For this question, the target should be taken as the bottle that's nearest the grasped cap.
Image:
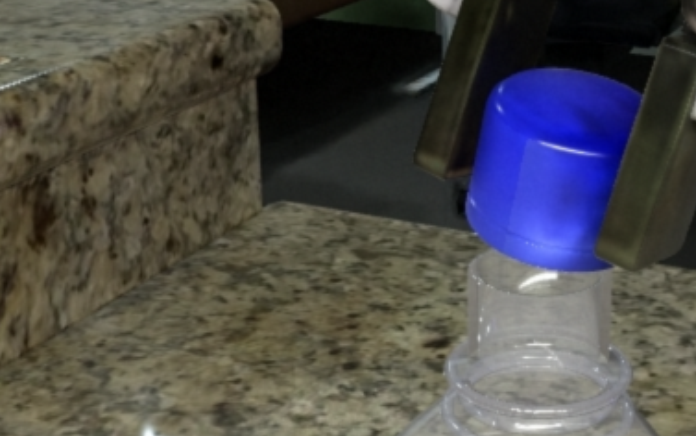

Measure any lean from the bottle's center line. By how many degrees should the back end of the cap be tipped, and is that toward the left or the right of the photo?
9°, toward the left.

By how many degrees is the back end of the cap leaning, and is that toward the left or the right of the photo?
9°, toward the right.

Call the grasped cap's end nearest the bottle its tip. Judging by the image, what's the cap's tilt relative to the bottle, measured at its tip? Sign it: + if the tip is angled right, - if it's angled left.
-9°

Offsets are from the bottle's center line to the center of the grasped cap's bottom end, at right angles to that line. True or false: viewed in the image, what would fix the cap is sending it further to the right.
False

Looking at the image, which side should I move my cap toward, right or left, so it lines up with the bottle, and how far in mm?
Left, 2.2 mm

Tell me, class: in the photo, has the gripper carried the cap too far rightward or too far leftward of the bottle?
It has carried it too far rightward.

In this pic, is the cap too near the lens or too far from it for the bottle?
Too near

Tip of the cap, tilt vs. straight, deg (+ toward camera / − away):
-10°
